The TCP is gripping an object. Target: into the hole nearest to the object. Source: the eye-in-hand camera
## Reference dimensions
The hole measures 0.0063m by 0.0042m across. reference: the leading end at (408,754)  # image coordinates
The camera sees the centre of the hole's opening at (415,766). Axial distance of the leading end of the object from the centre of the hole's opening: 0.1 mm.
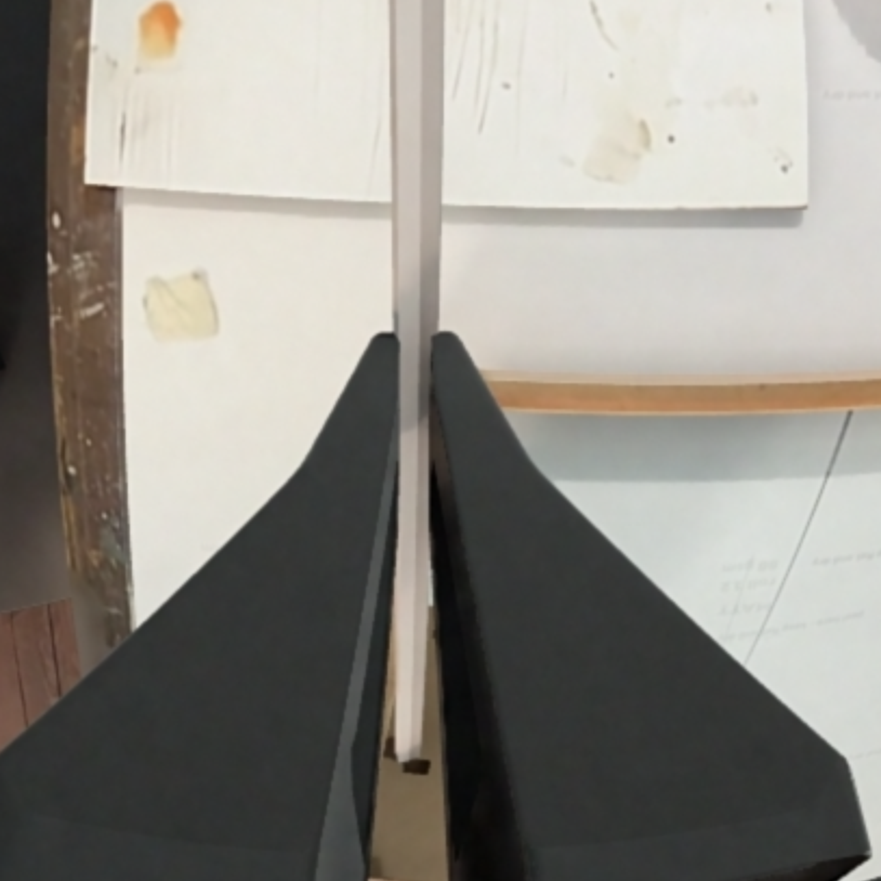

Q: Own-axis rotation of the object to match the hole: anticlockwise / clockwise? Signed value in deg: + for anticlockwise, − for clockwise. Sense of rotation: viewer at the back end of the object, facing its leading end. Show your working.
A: Across its leading end, its midline runs from (396,757) to (419,752)
Matched to the hole, that would run from (396,753) to (419,756)
So it's rolled about 23° anticlockwise
Answer: -23
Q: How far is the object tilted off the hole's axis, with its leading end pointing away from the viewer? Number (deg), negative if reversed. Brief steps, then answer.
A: Leading end at (408,754)
50 mm back along its center line: (410,661)
If it were straight, that would be at (409,664)
The difference has a component of 3.4 px away from the viewer
At about 4.48 px/mm, that's 3.4 / 4.48 = 0.8 mm
Its back end leans asin(0.8 / 50) = 1° that way, so its leading end points toward the viewer
Answer: -1
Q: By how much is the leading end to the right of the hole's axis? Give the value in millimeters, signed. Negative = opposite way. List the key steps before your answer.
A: Leading end at (408,754), hole at (415,766)
Gap along the axis ≈ 0.1 mm
Pushed straight in, it lands at (408,754)
Its miss has a component of 8.2 px to the left
Scale that way ≈ 4.45 px/mm
Offset = 8.2 / 4.45 = 1.8 mm
Answer: -1.8
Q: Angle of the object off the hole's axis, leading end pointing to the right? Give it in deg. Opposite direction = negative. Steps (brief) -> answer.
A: Leading end at (408,754)
50 mm back along its center line: (410,661)
If it were straight, that would be at (409,664)
The difference has a component of 0.4 px to the right
At about 5.43 px/mm, that's 0.4 / 5.43 = 0.1 mm
Its back end leans asin(0.1 / 50) = 0° that way
Answer: 0
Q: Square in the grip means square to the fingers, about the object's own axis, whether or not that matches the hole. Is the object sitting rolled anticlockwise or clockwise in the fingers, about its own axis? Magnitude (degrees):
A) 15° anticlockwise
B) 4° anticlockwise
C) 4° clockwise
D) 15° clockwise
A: A
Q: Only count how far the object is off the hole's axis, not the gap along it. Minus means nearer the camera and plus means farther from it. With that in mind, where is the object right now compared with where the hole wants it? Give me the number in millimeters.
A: +3.0 mm
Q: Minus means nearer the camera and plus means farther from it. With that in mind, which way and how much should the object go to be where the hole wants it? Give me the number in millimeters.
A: -3.0 mm
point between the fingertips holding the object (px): (414,366)
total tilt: 1°
